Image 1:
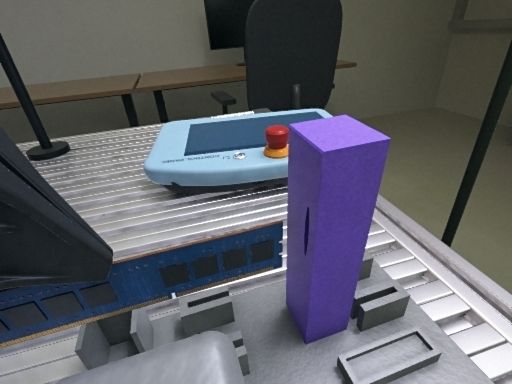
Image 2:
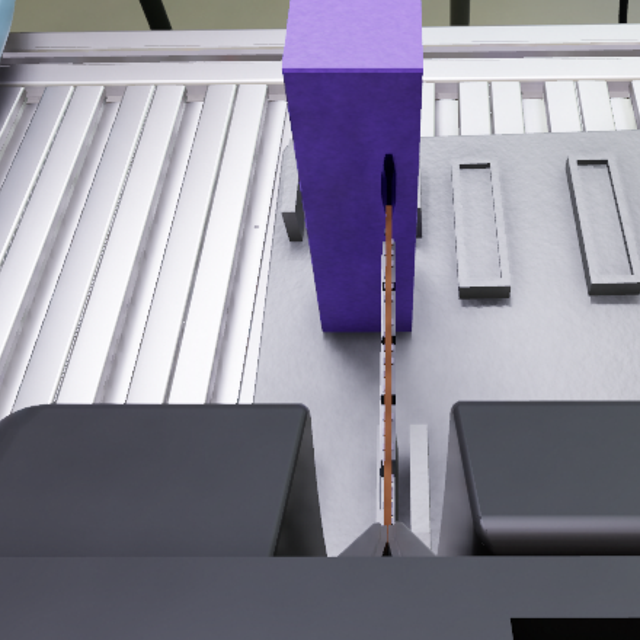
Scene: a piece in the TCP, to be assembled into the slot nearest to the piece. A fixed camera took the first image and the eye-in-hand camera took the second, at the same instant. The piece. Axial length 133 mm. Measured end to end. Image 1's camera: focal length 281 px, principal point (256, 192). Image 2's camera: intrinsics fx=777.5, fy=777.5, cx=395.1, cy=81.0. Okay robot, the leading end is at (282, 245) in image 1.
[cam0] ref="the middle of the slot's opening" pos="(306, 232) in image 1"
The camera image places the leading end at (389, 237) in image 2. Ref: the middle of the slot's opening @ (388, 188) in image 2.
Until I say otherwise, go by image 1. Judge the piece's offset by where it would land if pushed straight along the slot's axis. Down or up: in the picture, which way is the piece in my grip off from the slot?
down

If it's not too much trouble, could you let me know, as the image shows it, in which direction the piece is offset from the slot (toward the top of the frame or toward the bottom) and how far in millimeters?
Toward the bottom of the frame, 3 mm

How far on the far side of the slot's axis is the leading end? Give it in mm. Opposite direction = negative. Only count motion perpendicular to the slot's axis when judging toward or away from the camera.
3
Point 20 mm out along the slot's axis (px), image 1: (268, 242)
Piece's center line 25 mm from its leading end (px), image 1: (232, 258)
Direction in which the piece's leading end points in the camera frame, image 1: [0.95, -0.20, 0.23]
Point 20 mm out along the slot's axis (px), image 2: (388, 254)
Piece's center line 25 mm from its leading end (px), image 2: (388, 328)
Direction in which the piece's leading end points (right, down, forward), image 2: [0.00, -0.74, 0.68]
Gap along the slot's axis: 13 mm
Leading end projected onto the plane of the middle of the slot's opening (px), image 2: (389, 196)
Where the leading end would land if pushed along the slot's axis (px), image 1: (306, 238)
